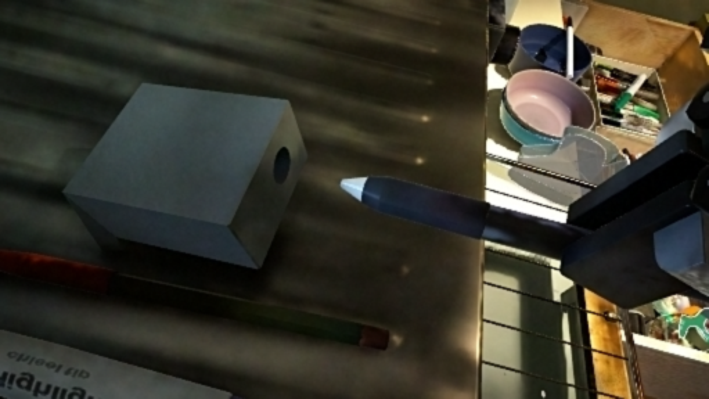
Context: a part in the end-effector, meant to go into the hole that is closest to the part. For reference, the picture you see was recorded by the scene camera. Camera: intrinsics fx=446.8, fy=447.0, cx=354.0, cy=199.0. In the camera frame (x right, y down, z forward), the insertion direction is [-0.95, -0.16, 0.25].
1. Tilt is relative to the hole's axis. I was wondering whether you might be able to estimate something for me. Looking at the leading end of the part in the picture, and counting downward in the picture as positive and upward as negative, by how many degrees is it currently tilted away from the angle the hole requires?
-5°
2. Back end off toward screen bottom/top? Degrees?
Toward screen bottom, 5°
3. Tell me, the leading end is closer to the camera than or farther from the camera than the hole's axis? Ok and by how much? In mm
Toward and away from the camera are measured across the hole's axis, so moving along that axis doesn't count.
Farther, 0.6 mm
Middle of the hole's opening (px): (282, 165)
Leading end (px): (341, 183)
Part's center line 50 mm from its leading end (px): (507, 227)
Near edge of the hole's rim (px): (273, 164)
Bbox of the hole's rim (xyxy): [273, 146, 290, 184]
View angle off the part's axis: 72°
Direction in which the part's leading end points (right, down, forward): [-0.93, -0.26, 0.27]
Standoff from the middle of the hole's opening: 20.1 mm
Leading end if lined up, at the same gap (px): (342, 175)
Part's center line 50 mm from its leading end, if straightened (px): (511, 211)
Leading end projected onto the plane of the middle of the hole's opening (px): (281, 173)
